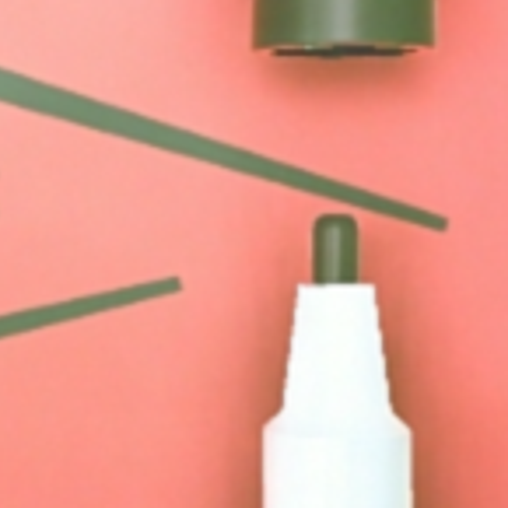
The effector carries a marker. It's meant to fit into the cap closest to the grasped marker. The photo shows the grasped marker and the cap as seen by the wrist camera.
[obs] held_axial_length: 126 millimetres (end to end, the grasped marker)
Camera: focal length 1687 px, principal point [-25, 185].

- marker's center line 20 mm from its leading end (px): [336, 453]
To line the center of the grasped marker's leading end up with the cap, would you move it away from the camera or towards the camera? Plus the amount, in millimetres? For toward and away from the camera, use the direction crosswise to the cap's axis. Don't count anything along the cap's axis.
Unclear from this view: probably between 10.0 mm towards and 6.0 mm away. A closer look or another angle would help.
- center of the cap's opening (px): [342, 51]
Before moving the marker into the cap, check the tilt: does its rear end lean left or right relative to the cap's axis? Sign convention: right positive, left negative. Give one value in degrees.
+1
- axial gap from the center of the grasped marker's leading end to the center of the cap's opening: 13.3 mm
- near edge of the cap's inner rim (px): [342, 45]
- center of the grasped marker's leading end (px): [335, 213]
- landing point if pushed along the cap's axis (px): [336, 53]
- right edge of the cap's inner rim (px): [419, 51]
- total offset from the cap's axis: 2.1 mm
